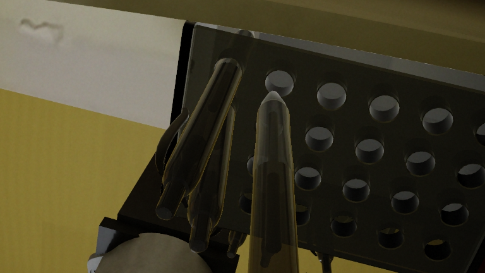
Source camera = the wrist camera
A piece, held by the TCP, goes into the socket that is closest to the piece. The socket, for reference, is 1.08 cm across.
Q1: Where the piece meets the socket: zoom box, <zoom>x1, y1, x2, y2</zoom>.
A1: <zoom>230, 20, 360, 150</zoom>
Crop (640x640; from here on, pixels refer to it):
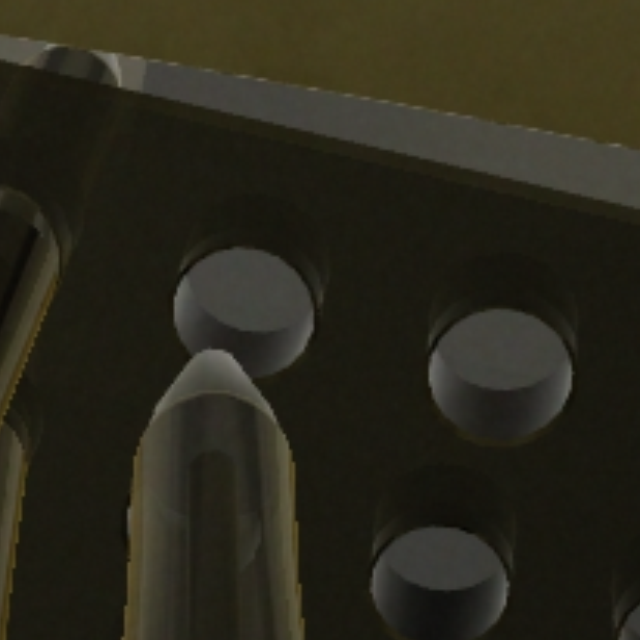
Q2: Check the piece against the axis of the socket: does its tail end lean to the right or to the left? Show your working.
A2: Leading end at (213, 368)
30 mm back along its center line: (213, 562)
If it were straight, that would be at (160, 557)
The difference has a component of 52.4 px to the right
At about 16.29 px/mm, that's 52.4 / 16.29 = 3.2 mm
Its tail end leans asin(3.2 / 30) = 6° that way, so its leading end points to the left
Answer: right
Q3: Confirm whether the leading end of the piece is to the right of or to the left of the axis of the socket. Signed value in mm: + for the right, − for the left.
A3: -1.1
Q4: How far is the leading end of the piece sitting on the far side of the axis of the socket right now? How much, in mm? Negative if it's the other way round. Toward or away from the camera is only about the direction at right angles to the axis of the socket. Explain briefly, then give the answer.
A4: Leading end at (213, 368), socket at (243, 315)
Gap along the axis ≈ 19.5 mm
Pushed straight in, it lands at (240, 270)
Its miss has a component of 43.1 px nearer to the camera
Scale that way ≈ 12.1 px/mm
Offset = 43.1 / 12.1 = 3.6 mm
Answer: -3.6
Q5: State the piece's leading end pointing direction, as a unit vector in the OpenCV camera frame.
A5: [0.05, -0.46, 0.89]
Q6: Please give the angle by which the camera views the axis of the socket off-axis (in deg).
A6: 22°
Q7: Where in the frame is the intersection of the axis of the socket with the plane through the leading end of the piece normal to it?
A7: (216, 416)
